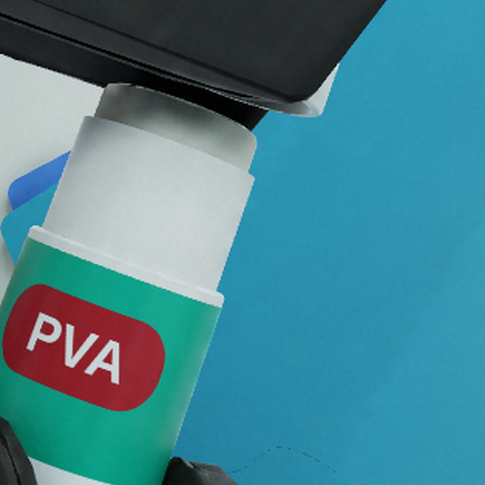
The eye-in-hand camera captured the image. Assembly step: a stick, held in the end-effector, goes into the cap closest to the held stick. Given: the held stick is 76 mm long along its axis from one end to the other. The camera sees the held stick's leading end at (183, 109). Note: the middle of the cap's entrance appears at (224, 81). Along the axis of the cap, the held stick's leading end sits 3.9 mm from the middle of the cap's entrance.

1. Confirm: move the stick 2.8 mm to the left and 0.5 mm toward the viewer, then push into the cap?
Not yet. That move goes the wrong way. Move the stick 2.8 mm to the right and 0.5 mm toward the viewer. Then push it straight in.
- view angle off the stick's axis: 83 degrees
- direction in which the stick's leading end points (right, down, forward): [0.34, -0.92, 0.19]
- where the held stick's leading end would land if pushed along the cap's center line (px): (196, 71)
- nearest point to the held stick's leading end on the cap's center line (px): (210, 118)
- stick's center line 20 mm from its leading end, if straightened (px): (109, 309)
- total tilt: 0 degrees
